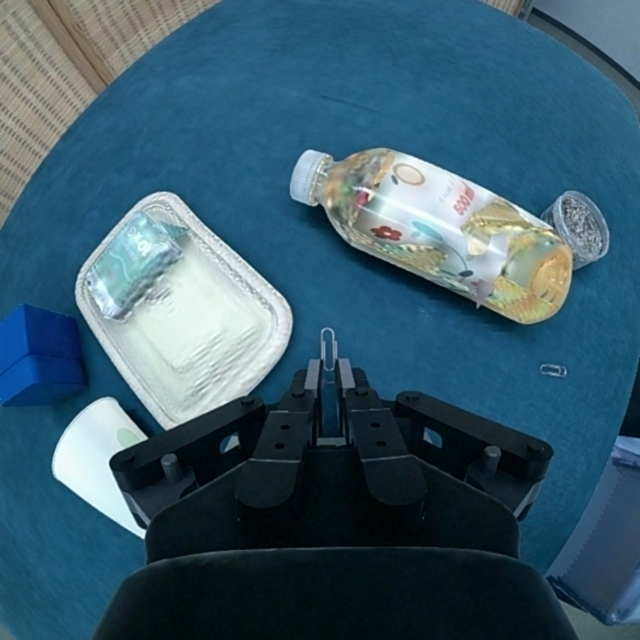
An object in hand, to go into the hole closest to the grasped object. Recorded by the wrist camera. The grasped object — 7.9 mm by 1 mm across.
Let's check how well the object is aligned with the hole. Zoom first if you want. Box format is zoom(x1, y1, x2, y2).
zoom(210, 290, 380, 460)
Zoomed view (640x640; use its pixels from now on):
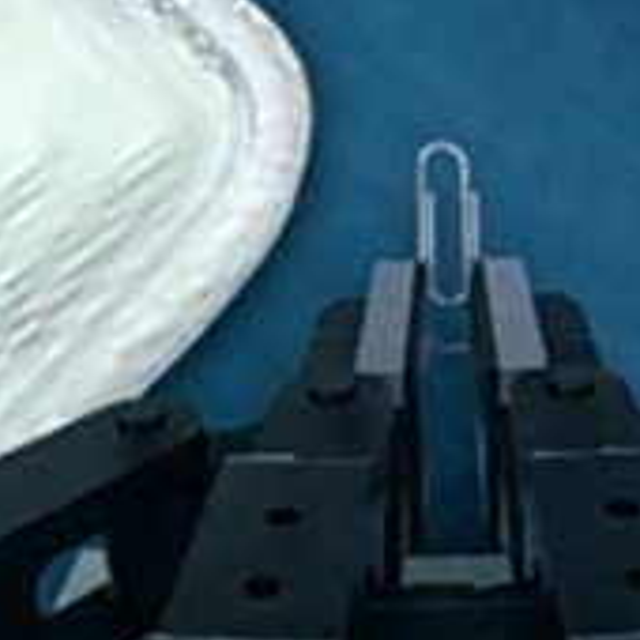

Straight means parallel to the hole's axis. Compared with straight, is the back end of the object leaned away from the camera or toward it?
Away from the camera

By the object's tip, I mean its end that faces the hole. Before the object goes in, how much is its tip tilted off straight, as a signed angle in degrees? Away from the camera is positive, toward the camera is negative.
-12°

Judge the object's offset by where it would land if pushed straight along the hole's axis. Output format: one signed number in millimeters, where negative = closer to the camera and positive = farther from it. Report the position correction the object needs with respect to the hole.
-7.8

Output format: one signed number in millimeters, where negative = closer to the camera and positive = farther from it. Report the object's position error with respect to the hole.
7.8

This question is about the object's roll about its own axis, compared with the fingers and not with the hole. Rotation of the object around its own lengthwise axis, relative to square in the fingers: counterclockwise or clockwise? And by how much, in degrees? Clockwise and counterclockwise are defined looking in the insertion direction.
Can't tell exactly from this view: somewhere between 9° clockwise and 20° counterclockwise. A closer look or another angle would help.

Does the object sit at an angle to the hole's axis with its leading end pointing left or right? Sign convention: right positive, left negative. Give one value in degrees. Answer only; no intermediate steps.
0

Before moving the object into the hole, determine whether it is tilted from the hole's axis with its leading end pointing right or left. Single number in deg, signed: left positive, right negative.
0

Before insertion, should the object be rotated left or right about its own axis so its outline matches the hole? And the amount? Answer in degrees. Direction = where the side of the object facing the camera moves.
Unclear from this view: probably between 12° left and 16° right. I'd look again from closer, or from another side.
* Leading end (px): (451, 353)
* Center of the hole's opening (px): (441, 587)
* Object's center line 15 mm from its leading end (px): (448, 243)
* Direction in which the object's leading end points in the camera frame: [0.03, 1.00, -0.02]
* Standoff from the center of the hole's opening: 32.8 mm
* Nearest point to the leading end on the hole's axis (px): (436, 377)
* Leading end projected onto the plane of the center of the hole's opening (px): (455, 557)
